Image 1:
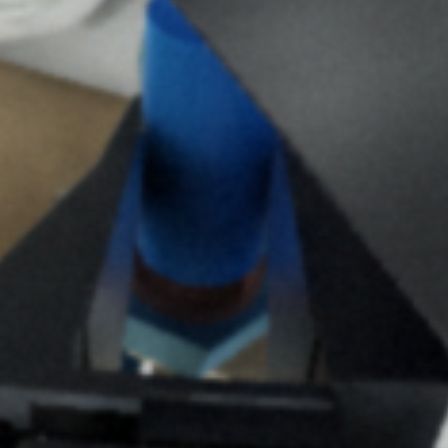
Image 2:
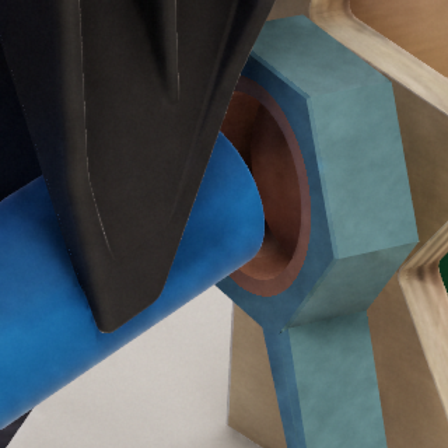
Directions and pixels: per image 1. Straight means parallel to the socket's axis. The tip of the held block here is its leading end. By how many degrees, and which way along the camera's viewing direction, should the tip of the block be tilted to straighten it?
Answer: 14° away from the camera
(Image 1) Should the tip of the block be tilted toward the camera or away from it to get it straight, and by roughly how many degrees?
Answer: Away from the camera, 14°
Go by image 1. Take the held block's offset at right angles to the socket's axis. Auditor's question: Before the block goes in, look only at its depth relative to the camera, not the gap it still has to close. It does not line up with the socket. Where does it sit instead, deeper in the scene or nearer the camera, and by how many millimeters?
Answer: Nearer the camera, 2 mm
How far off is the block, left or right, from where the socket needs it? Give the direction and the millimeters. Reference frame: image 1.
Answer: 1 mm right
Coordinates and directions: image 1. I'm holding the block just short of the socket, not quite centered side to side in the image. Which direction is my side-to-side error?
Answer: Rightward.
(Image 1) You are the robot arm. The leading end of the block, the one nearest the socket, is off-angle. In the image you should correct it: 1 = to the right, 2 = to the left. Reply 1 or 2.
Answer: 2
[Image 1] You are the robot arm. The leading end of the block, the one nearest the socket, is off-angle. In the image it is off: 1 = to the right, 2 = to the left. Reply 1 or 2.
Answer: 1
